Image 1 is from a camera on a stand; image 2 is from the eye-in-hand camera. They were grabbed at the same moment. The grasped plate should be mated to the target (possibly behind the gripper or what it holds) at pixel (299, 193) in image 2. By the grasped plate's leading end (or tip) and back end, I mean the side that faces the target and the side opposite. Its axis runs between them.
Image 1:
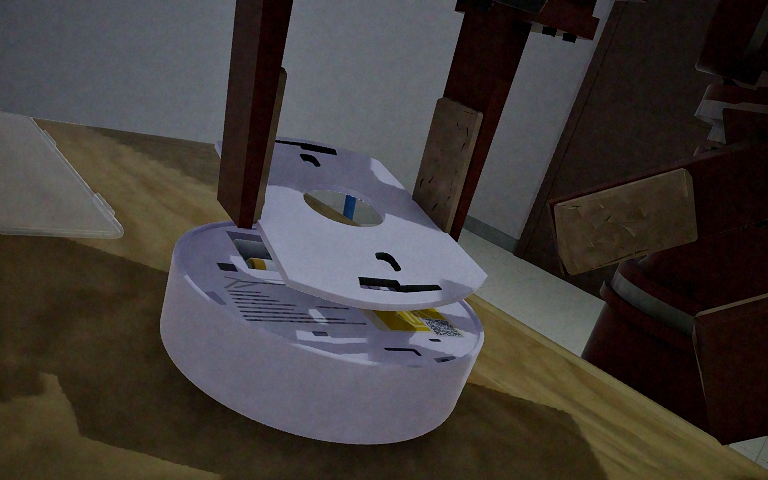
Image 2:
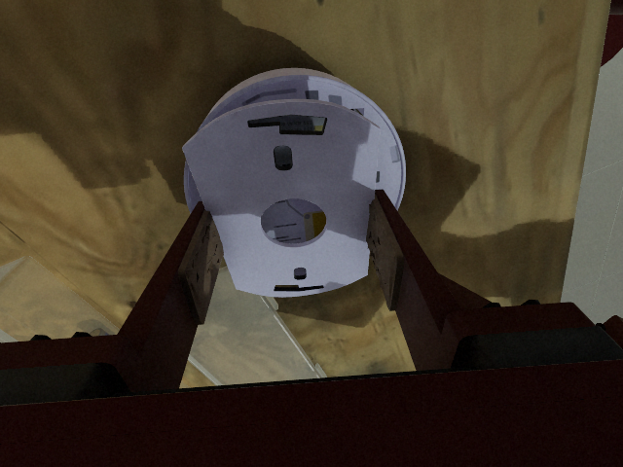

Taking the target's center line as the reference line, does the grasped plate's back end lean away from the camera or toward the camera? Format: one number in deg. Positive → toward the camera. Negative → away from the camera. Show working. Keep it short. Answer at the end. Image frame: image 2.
Leading end at [292, 221]
10 mm back along its center line: [293, 240]
If it were straight, that would be at [294, 236]
The difference has a component of 3.7 px away from the camera
At about 2.24 px/mm, that's 3.7 / 2.24 = 1.7 mm
Its back end leans asin(1.7 / 10) = 10° that way, so its leading end points toward the camera
So: -10
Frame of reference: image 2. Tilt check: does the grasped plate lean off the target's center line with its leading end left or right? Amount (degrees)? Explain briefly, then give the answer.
Leading end at [292, 221]
10 mm back along its center line: [293, 240]
If it were straight, that would be at [294, 236]
The difference has a component of 2.5 px left
At about 2.77 px/mm, that's 2.5 / 2.77 = 0.9 mm
Its back end leans asin(0.9 / 10) = 5° that way, so its leading end points right
So: right, 5°
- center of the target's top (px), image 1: [334, 284]
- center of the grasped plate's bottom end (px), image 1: [341, 211]
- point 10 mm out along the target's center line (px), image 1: [343, 255]
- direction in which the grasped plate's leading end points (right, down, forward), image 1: [-0.31, 0.84, 0.44]
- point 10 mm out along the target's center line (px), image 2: [301, 205]
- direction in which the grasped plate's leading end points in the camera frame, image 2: [-0.06, -0.71, 0.71]
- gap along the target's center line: 23.4 mm
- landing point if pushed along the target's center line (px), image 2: [288, 193]
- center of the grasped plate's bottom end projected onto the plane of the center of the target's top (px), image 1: [319, 282]
